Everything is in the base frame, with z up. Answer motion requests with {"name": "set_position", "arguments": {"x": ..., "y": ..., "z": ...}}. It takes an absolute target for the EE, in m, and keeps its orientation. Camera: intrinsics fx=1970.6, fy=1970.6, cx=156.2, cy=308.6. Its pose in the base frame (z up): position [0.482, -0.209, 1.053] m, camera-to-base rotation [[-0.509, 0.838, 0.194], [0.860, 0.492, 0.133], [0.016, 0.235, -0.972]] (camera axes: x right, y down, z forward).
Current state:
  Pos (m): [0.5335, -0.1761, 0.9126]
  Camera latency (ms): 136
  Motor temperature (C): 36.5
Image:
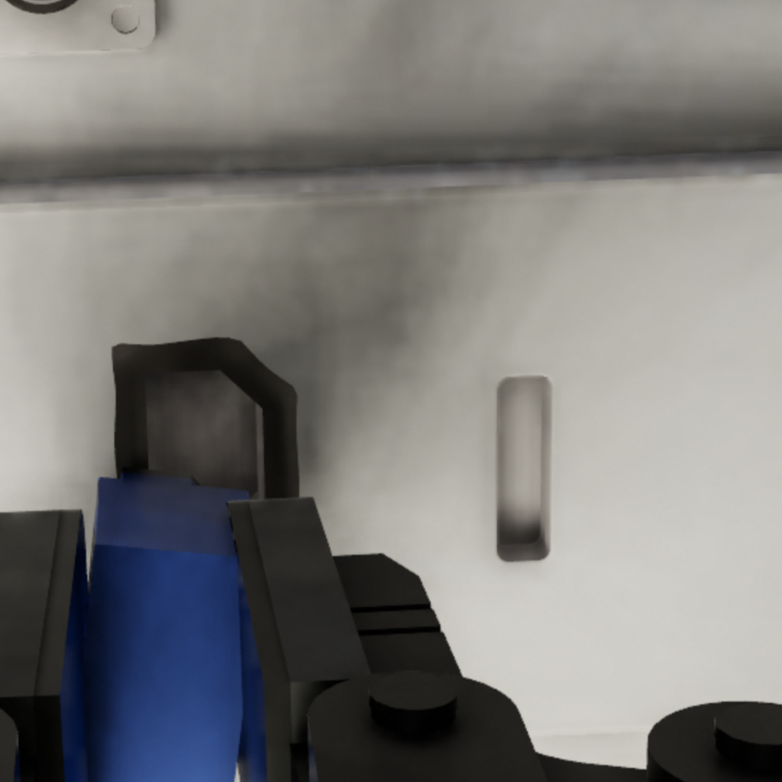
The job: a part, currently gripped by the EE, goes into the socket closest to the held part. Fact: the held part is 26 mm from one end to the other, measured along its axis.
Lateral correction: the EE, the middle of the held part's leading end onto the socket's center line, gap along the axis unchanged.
{"name": "set_position", "arguments": {"x": 0.5250, "y": -0.1764, "z": 0.9126}}

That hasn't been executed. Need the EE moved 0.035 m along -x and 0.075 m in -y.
{"name": "set_position", "arguments": {"x": 0.4985, "y": -0.2511, "z": 0.9126}}
